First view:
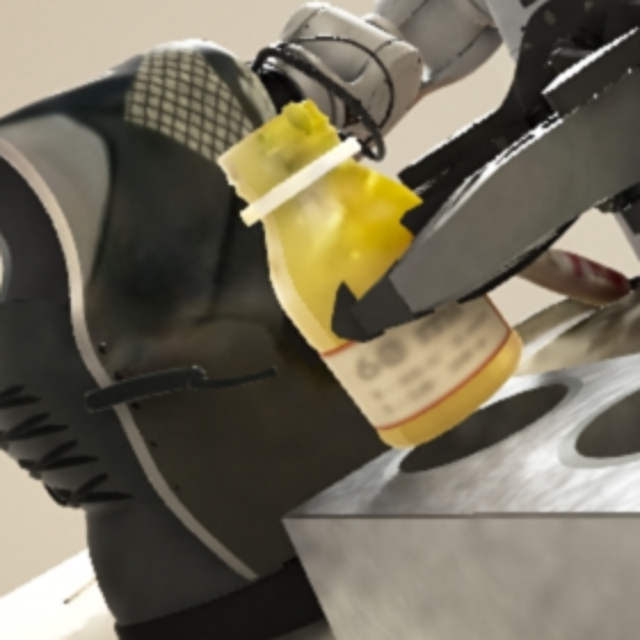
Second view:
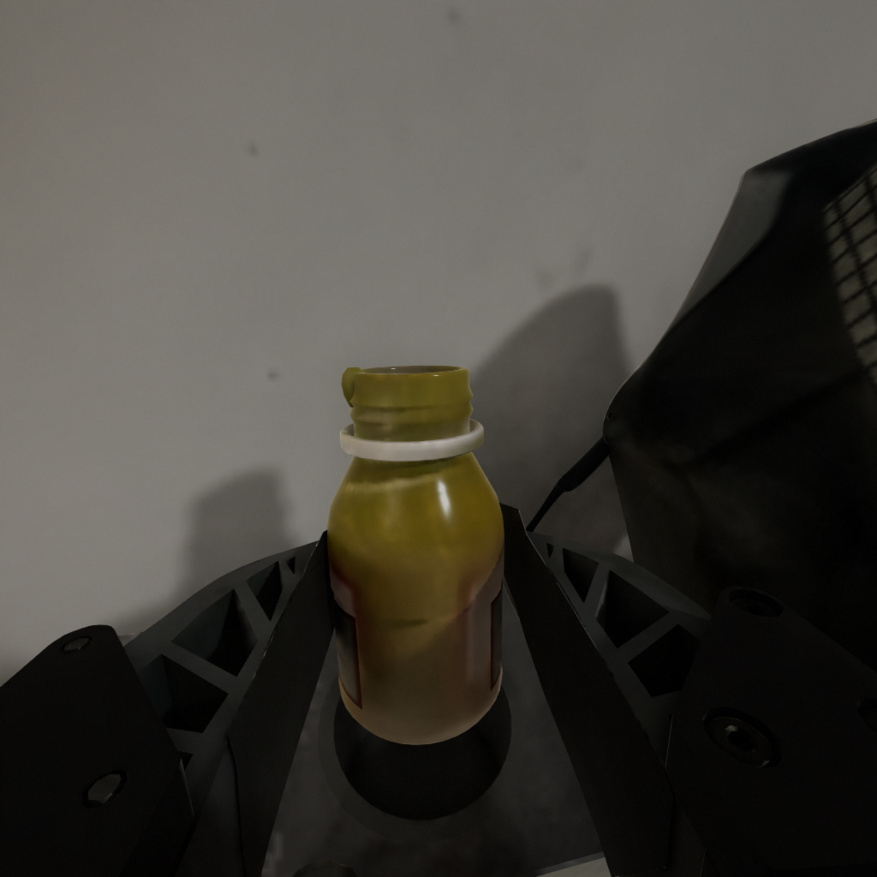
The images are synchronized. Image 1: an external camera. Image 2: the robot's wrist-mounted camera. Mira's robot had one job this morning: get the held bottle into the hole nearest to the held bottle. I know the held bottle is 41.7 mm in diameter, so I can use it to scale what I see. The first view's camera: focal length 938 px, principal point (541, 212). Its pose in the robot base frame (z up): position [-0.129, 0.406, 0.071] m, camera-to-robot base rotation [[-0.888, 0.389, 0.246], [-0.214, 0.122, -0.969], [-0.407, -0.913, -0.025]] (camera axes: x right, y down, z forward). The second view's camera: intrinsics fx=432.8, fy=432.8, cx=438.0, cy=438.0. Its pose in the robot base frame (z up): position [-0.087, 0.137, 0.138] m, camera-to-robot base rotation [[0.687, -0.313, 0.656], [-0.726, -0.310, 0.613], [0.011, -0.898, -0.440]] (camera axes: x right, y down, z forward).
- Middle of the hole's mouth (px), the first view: (483, 426)
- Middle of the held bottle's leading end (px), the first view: (459, 398)
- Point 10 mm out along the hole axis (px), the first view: (467, 389)
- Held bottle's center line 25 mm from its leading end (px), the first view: (401, 317)
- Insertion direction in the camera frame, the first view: [0.41, 0.91, 0.03]
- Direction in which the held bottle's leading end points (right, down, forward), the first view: [0.56, 0.81, 0.16]
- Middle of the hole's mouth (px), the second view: (423, 712)
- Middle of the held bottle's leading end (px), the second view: (421, 679)
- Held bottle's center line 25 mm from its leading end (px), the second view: (418, 594)
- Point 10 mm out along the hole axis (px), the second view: (423, 688)
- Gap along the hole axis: 9.2 mm
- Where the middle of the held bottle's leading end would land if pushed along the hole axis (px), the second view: (421, 701)
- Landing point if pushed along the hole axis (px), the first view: (475, 431)
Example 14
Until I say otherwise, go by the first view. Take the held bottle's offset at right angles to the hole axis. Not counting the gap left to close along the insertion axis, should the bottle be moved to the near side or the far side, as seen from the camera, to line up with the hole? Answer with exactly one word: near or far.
far
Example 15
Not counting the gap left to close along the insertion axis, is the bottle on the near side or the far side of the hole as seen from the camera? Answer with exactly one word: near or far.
near
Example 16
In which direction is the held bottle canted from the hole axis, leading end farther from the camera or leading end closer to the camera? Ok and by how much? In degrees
6° farther
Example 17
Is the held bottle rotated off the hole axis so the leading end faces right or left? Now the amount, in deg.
11° right
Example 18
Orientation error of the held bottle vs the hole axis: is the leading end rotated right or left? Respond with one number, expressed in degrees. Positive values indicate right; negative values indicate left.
11
